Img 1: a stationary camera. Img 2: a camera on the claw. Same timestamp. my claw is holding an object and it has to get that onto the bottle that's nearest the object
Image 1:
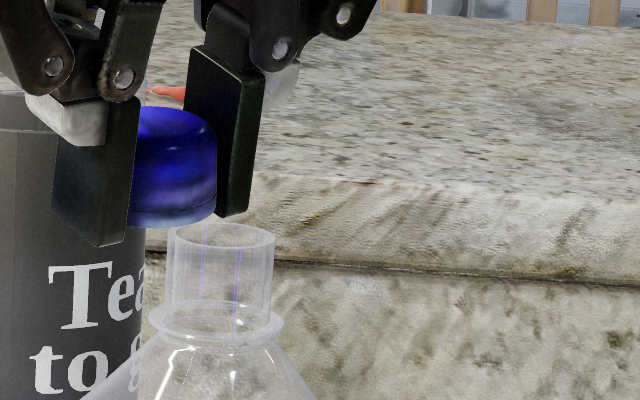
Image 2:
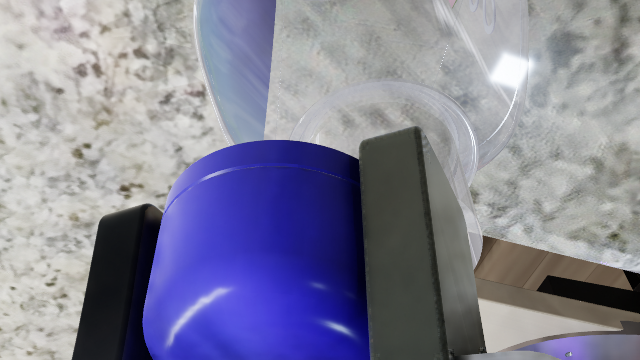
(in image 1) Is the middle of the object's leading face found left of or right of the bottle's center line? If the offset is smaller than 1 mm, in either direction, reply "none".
left
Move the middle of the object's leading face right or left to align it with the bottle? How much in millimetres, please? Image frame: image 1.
right, 16.9 mm
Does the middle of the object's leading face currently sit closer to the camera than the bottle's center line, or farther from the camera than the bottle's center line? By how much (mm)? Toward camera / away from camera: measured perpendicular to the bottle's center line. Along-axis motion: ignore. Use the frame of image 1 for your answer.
farther, 6.2 mm
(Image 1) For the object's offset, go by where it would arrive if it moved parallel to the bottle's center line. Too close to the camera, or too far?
Too far.
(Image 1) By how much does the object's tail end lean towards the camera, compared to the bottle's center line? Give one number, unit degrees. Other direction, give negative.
9
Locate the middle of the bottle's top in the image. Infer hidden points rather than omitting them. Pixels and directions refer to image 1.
[221, 234]
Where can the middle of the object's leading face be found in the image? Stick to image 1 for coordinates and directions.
[151, 203]
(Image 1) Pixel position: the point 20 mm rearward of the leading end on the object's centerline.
[154, 124]
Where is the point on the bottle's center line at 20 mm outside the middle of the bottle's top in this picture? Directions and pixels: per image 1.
[226, 151]
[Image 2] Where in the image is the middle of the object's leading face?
[285, 224]
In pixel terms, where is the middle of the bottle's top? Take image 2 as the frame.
[394, 252]
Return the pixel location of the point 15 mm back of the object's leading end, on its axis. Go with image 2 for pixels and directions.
[276, 327]
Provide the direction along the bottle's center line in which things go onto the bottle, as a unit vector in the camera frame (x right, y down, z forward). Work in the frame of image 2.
[-0.01, -0.62, 0.78]
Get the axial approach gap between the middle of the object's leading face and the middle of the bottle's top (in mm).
5.1 mm
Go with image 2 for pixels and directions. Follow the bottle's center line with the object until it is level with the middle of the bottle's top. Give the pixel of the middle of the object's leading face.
[287, 199]
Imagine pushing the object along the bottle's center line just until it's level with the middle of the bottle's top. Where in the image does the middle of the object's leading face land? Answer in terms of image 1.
[150, 224]
